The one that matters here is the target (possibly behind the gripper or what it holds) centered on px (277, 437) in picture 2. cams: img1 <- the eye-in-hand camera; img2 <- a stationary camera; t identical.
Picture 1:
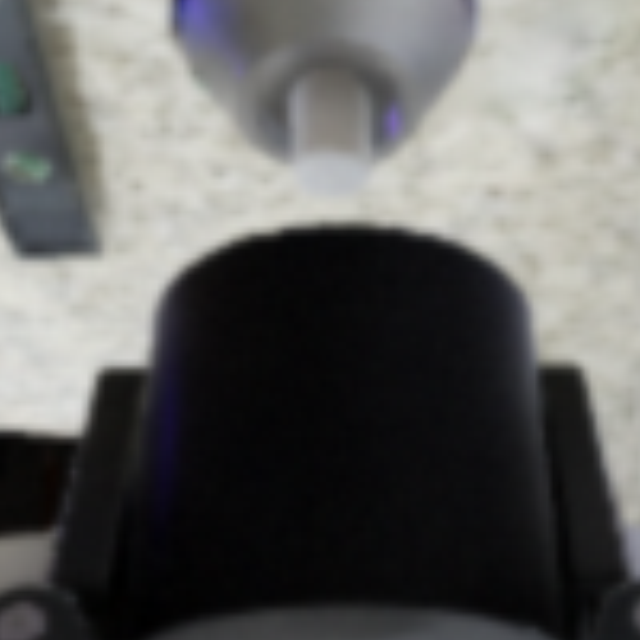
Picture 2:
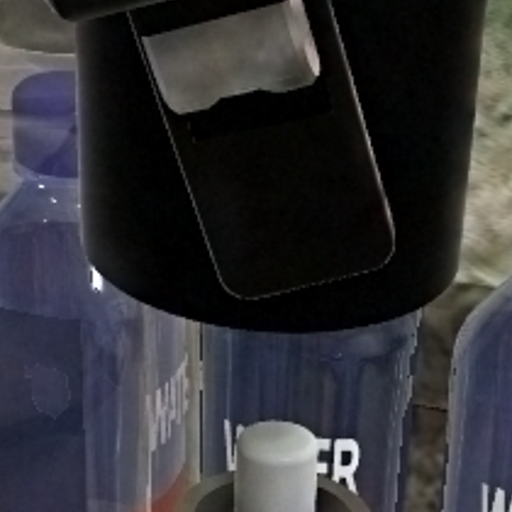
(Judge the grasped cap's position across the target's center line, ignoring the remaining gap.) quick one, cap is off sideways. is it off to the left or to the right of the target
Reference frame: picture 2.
to the left

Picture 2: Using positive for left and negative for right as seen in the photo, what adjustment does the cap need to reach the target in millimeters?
-1.7 mm

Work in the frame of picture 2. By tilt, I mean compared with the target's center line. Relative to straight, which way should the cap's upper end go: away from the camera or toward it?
Its upper end should go away from the camera.
